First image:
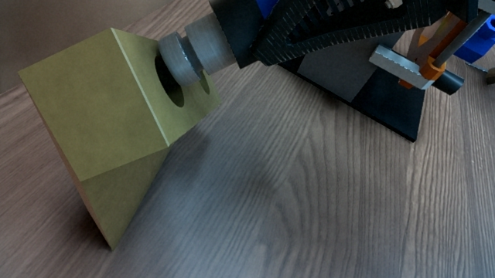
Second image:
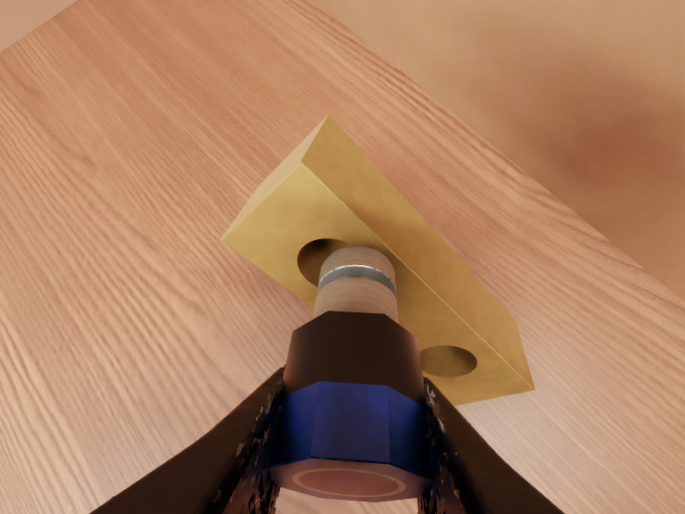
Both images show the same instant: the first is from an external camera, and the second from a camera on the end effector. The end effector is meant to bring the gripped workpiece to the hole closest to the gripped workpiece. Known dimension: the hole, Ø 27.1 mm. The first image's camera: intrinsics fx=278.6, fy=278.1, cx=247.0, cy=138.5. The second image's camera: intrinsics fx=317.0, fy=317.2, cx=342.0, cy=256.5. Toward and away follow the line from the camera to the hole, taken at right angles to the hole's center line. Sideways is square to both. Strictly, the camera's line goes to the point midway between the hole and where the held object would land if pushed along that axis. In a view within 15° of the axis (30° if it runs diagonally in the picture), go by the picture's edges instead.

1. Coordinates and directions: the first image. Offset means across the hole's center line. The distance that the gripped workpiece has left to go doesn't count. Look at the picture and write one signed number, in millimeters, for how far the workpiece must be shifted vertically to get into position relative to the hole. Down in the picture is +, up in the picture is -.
+7.3 mm
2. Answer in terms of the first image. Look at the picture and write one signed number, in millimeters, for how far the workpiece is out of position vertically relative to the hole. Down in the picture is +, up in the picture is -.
-7.3 mm
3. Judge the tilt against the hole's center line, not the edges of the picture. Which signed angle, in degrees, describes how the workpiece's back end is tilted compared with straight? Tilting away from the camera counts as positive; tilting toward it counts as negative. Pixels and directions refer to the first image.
+5°
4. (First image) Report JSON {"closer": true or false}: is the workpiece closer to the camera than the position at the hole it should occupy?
{"closer": false}
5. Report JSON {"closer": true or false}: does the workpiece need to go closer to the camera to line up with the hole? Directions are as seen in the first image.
{"closer": true}
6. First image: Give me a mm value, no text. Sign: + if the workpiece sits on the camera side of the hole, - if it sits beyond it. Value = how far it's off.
-6.2
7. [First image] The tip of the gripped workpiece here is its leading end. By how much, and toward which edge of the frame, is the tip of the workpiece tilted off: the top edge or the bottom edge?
3° toward the bottom edge
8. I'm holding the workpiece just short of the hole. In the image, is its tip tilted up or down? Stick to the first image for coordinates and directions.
Down
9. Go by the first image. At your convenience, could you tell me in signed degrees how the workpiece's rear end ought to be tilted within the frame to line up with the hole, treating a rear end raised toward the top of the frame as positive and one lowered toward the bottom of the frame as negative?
-3°
